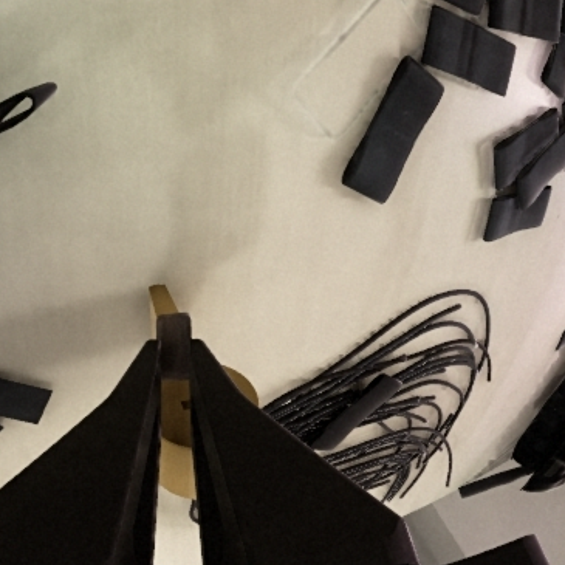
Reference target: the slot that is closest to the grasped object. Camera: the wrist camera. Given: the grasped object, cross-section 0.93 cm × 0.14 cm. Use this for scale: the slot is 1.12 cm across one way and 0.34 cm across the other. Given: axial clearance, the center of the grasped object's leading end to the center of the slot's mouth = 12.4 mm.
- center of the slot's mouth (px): (201, 401)
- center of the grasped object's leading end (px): (175, 379)
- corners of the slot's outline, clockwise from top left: (180, 401), (218, 393), (221, 401), (183, 410)
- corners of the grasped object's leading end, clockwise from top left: (157, 378), (192, 376), (192, 379), (157, 381)
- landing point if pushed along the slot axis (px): (175, 408)
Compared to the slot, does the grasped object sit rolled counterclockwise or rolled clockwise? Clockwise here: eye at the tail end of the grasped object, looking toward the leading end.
clockwise
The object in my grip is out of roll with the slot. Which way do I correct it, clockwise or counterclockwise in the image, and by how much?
Counterclockwise, by 12°.
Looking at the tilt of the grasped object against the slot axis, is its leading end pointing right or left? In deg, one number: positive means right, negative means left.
1
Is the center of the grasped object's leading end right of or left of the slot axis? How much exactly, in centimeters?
left, 0.72 cm
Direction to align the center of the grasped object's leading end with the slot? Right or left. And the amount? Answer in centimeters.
right, 0.72 cm
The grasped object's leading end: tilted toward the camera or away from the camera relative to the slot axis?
toward
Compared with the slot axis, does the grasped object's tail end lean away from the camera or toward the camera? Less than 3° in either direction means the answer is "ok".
away
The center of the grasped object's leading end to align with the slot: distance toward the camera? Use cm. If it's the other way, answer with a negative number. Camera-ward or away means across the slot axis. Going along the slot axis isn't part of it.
-0.25
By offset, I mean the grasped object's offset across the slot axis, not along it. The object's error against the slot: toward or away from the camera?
Toward
